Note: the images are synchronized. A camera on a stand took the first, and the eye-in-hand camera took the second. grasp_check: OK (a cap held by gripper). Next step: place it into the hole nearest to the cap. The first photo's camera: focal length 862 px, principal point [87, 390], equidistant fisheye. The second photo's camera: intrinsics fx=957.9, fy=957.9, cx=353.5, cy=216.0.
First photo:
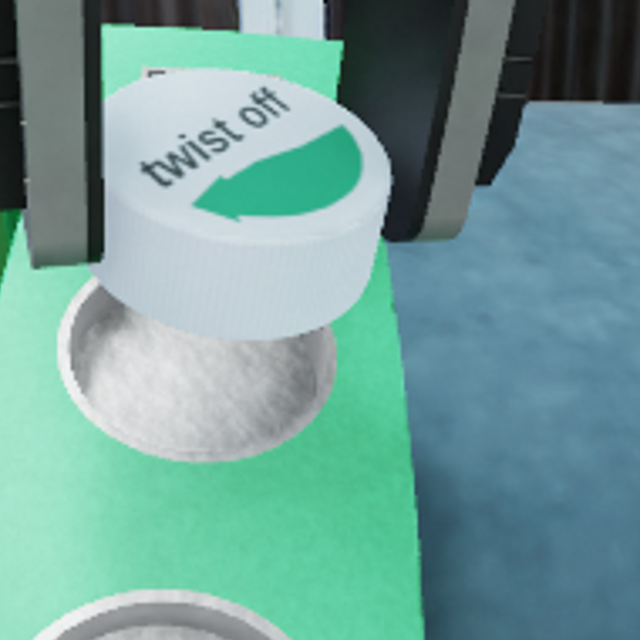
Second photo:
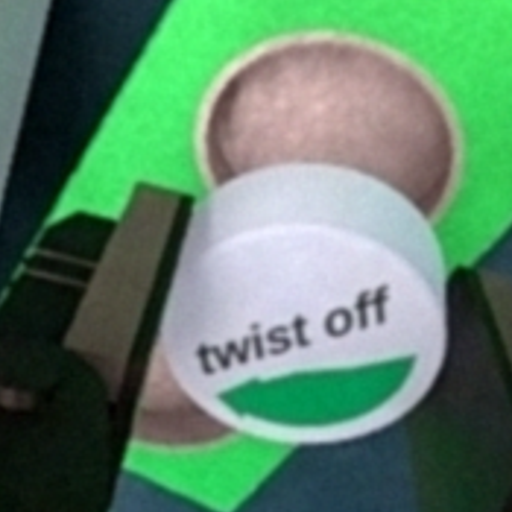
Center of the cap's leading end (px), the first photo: [225, 233]
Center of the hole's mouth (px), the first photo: [198, 342]
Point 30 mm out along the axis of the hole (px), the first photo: [212, 163]
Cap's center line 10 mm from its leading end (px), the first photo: [237, 159]
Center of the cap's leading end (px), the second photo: [308, 278]
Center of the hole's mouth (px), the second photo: [328, 155]
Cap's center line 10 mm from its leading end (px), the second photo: [304, 332]
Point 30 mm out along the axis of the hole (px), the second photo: [299, 294]
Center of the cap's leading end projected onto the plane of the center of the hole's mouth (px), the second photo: [328, 177]
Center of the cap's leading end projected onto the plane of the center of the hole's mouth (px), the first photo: [212, 361]
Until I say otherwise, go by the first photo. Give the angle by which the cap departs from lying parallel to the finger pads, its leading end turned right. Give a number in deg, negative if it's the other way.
0
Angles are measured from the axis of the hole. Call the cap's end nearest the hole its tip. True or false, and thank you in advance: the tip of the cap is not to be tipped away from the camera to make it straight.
False
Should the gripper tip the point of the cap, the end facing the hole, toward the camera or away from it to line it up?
Away from it
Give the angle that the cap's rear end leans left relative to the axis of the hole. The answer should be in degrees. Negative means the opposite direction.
-3
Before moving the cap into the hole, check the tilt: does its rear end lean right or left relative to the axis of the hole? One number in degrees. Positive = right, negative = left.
3
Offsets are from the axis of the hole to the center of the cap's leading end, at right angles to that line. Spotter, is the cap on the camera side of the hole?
Yes
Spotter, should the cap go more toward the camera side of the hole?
No
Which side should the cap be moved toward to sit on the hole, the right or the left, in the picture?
left
